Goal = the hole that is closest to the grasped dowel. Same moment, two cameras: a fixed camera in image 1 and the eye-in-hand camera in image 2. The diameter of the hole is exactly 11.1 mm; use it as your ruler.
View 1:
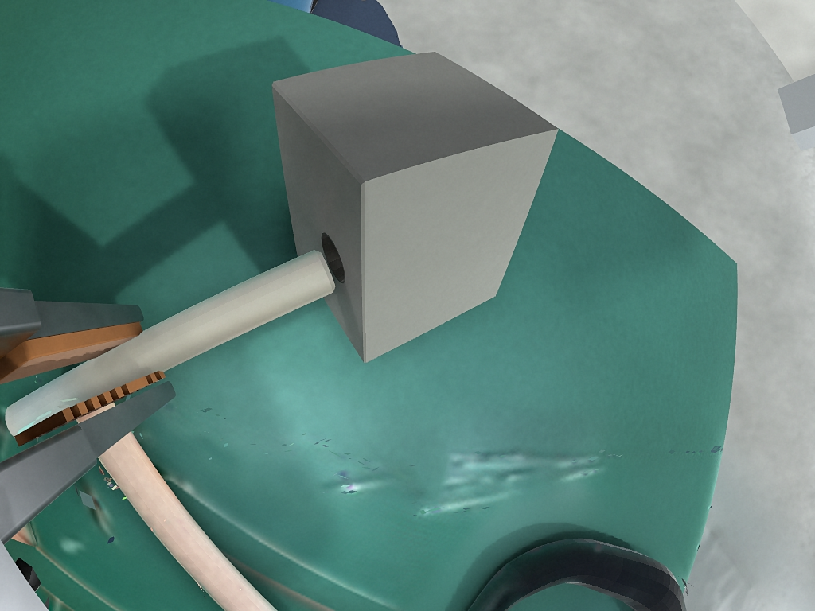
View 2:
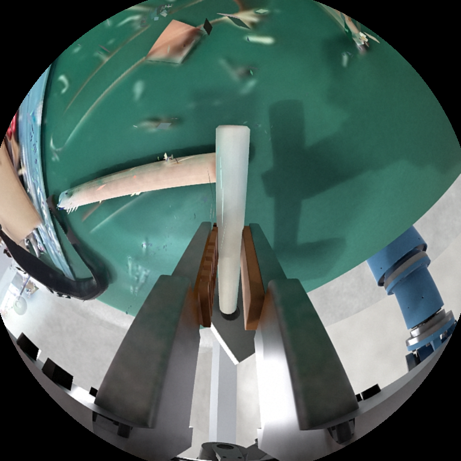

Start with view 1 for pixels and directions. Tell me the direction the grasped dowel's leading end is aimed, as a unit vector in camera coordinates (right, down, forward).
[0.89, -0.41, 0.21]
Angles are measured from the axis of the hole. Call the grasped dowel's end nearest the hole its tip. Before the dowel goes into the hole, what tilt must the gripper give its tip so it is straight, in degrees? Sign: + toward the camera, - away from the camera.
-9.4°
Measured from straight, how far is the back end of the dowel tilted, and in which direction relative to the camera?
9.4°, away from the camera
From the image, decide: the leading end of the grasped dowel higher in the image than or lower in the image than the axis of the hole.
Lower
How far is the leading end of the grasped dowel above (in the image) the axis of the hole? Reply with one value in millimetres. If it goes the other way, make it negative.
-1.9
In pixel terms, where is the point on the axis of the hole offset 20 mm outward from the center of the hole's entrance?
(249, 293)
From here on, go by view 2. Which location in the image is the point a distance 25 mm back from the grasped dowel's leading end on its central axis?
(228, 283)
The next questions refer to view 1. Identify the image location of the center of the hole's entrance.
(332, 258)
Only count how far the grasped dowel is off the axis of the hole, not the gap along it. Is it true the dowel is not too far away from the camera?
No
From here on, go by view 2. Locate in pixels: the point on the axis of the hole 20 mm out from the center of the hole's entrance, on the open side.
(231, 299)
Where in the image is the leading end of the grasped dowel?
(227, 307)
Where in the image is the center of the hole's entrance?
(230, 311)
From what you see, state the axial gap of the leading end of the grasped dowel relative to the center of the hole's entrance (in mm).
1.5
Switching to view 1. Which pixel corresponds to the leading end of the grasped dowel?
(327, 269)
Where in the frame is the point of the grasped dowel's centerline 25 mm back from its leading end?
(228, 314)
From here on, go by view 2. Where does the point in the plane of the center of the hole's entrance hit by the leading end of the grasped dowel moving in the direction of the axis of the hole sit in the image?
(227, 308)
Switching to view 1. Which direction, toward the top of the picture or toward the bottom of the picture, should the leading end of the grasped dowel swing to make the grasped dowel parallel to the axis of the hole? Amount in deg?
1.0 degrees down
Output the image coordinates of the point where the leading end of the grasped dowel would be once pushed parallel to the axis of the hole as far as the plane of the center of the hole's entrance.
(333, 266)
